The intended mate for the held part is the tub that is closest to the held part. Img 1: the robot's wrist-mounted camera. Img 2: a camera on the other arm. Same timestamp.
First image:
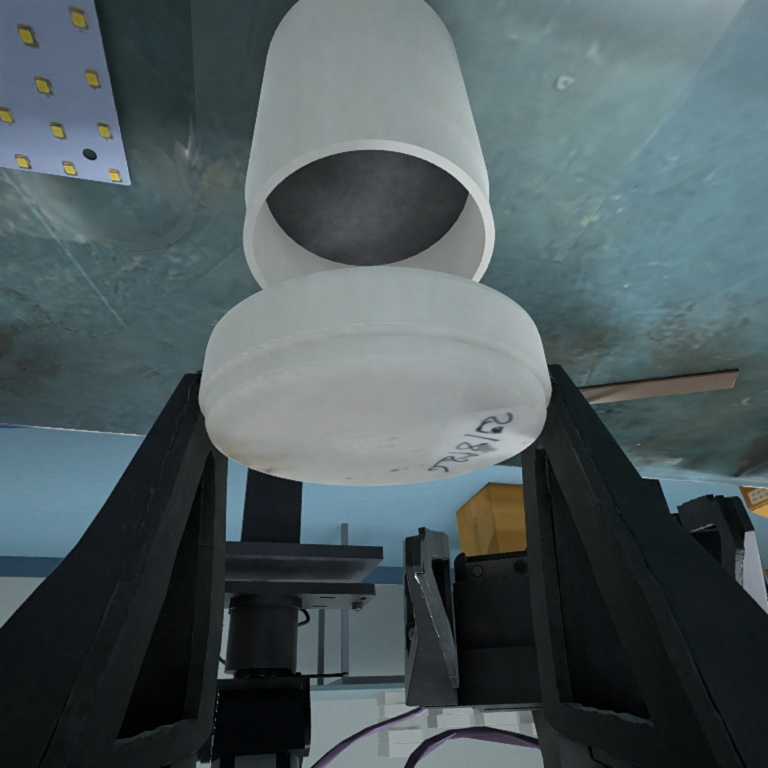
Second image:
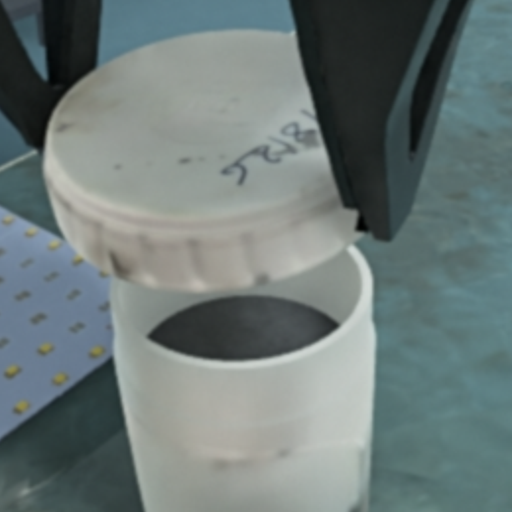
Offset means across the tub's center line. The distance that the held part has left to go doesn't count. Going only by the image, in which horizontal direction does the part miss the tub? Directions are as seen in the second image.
Leftward
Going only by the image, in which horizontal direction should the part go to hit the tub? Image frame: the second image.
Rightward
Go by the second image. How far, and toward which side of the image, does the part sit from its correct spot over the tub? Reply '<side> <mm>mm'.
left 2.1mm
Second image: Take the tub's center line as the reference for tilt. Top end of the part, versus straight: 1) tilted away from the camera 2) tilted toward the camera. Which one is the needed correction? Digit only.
1
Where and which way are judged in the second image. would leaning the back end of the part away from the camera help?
yes
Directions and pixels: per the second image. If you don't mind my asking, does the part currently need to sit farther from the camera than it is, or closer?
farther
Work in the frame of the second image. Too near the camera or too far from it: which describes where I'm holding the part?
Too near the camera.
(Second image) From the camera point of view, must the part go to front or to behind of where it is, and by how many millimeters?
To behind, 4.0 mm
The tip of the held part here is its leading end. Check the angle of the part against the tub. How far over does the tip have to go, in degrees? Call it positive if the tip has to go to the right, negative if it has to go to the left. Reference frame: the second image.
-3.8°
